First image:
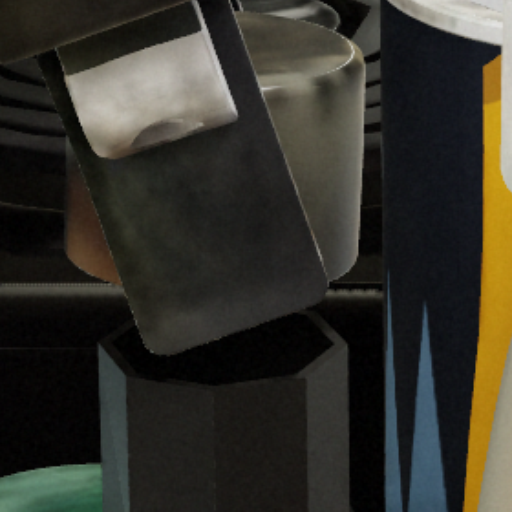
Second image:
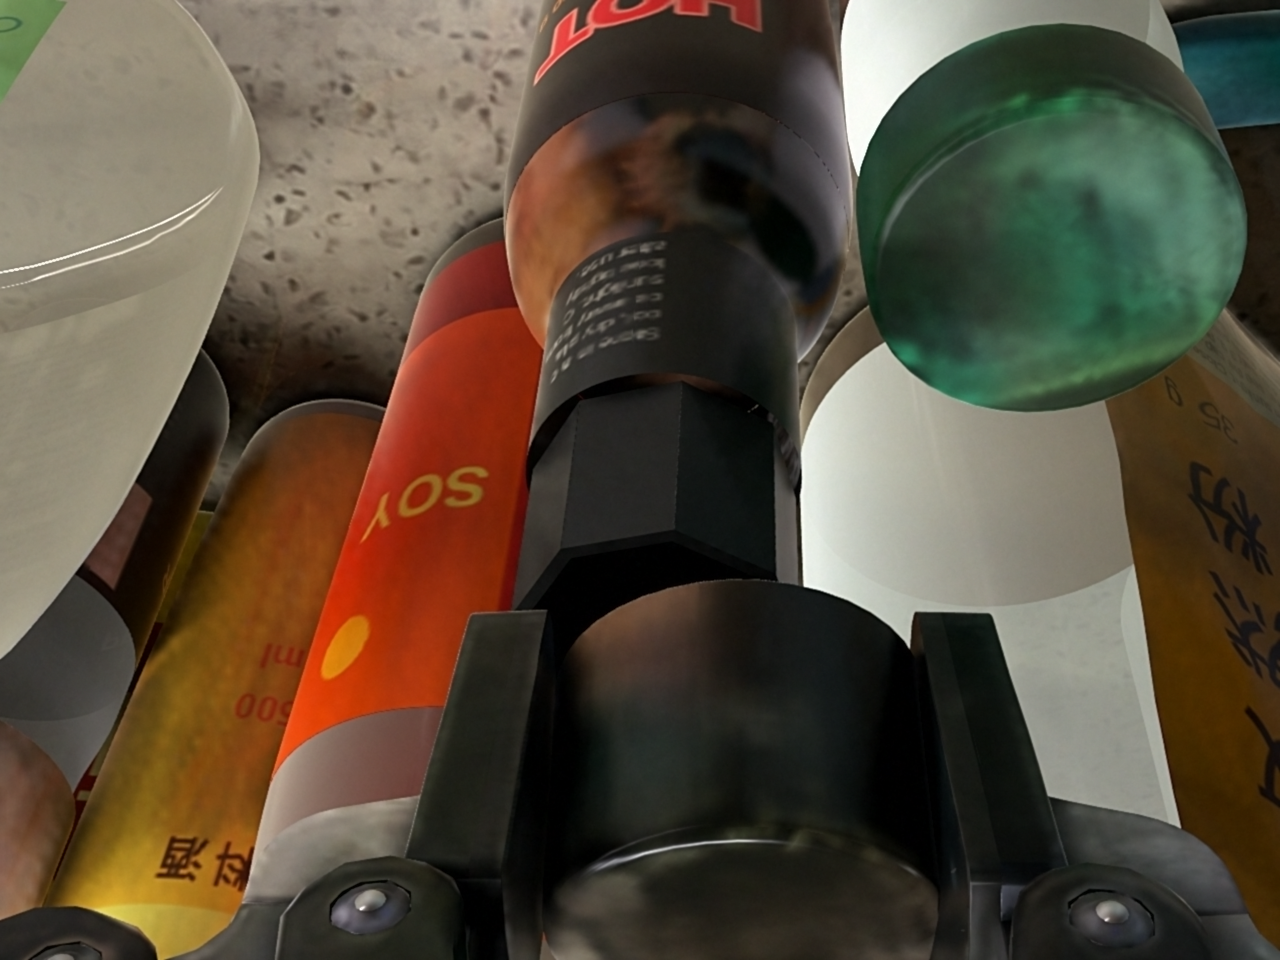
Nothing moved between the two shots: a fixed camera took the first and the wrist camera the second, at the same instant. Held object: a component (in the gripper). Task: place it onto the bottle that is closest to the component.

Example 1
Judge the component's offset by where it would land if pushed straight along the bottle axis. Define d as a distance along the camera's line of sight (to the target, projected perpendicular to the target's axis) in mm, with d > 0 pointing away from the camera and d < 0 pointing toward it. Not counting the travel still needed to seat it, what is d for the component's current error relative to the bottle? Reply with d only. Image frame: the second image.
-0.7
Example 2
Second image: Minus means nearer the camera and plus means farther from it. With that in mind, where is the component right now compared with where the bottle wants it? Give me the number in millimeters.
-0.7 mm
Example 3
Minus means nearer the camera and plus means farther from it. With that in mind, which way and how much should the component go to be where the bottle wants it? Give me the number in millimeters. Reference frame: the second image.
+0.7 mm
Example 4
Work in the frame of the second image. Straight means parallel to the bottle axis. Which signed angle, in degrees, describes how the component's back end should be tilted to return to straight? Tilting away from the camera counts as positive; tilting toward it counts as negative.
-4°
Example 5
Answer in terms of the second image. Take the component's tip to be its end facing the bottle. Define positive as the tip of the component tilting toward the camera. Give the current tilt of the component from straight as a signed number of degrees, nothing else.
4
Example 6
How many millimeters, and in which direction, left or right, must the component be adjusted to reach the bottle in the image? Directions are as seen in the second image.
8.0 mm, left
